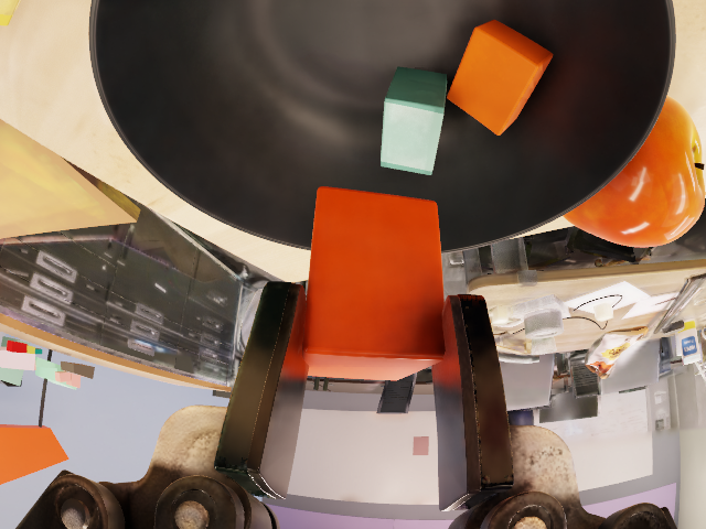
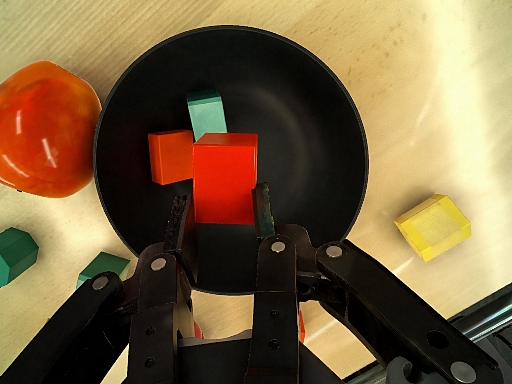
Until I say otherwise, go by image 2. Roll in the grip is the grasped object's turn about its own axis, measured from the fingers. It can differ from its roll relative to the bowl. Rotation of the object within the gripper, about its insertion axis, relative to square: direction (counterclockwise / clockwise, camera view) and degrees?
clockwise, 10.0°

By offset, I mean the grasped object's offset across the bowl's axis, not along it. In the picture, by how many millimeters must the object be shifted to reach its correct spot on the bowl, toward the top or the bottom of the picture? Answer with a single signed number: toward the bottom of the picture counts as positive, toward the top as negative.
+11.8 mm

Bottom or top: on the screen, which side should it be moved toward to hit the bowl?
bottom

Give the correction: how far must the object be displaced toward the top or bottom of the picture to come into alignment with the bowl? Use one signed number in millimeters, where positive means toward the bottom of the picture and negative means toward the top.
+11.8 mm

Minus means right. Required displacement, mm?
3.2 mm

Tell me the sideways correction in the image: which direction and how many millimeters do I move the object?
Left, 3.2 mm

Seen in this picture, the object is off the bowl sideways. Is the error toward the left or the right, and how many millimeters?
Toward the right, 3.2 mm
